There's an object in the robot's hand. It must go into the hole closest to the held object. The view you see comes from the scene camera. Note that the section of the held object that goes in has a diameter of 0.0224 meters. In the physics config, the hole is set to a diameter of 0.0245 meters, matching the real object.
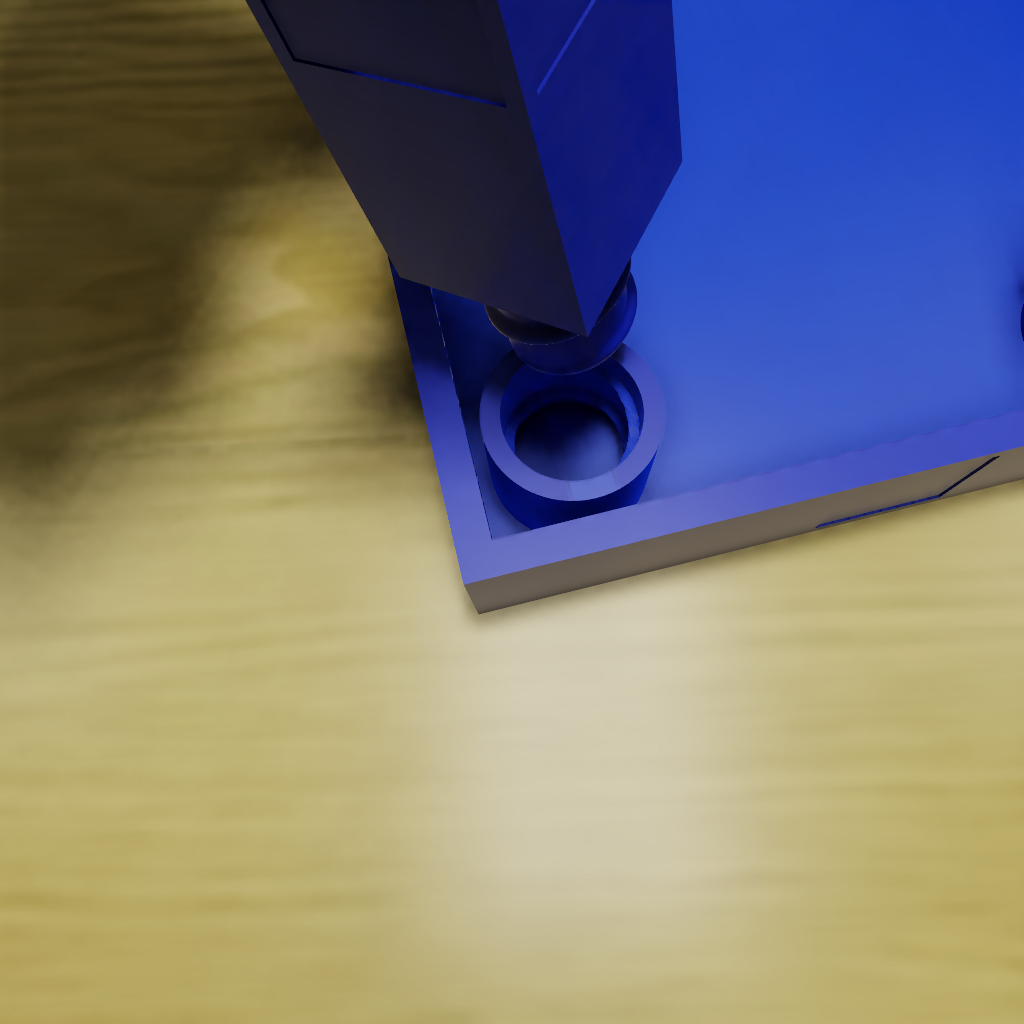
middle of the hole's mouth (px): [571, 412]
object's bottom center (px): [569, 324]
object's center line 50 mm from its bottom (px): [494, 70]
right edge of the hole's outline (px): [644, 415]
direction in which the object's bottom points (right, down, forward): [0.23, 0.37, 0.90]
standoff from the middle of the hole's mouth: 9.7 mm
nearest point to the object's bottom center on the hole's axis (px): [573, 388]
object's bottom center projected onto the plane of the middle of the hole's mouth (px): [568, 351]
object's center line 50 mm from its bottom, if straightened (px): [578, 99]
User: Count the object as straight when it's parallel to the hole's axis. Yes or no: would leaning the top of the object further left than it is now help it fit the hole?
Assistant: no
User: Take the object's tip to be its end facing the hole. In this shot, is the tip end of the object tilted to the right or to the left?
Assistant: It's tilted to the right.
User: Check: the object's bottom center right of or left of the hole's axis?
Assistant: left
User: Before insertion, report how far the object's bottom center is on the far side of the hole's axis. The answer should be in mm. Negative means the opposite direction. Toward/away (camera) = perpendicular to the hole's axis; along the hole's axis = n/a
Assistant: 11.4
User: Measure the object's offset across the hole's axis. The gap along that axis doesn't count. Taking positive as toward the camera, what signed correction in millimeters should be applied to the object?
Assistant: +11.4 mm
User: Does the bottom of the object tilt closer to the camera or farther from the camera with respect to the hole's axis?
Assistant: closer
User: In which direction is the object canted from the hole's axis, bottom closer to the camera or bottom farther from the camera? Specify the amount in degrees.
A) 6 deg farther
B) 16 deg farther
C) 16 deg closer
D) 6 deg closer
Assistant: D
